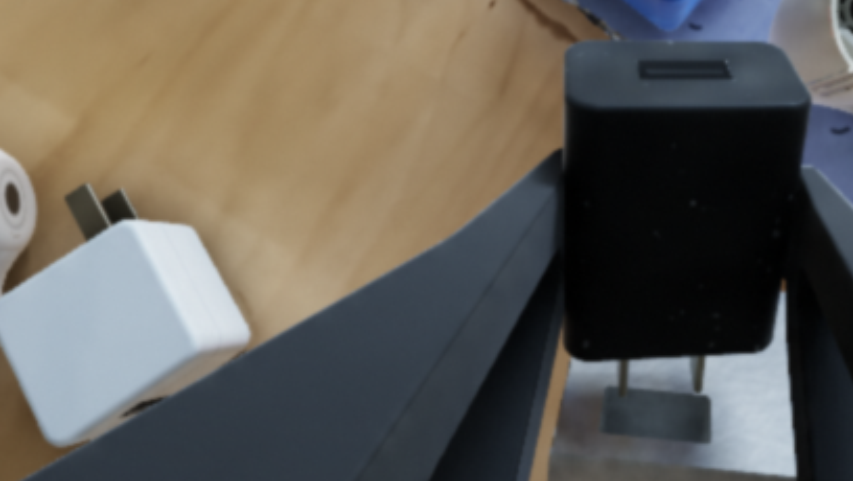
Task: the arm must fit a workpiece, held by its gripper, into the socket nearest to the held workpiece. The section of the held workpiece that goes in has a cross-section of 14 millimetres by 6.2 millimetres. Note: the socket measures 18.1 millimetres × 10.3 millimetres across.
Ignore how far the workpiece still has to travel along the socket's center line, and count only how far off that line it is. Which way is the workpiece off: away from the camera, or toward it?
away

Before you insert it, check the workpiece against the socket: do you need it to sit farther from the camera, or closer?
Closer

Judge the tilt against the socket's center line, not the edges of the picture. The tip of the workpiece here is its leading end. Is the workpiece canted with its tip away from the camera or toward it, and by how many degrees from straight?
Tip away from the camera, 7°

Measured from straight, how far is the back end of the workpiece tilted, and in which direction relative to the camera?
7°, toward the camera

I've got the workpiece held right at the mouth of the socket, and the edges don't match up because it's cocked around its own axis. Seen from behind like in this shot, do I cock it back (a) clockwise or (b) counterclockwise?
a

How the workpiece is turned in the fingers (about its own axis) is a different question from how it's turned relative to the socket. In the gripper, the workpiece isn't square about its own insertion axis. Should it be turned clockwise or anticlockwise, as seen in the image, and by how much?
clockwise, 10°

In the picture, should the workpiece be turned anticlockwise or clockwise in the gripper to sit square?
clockwise
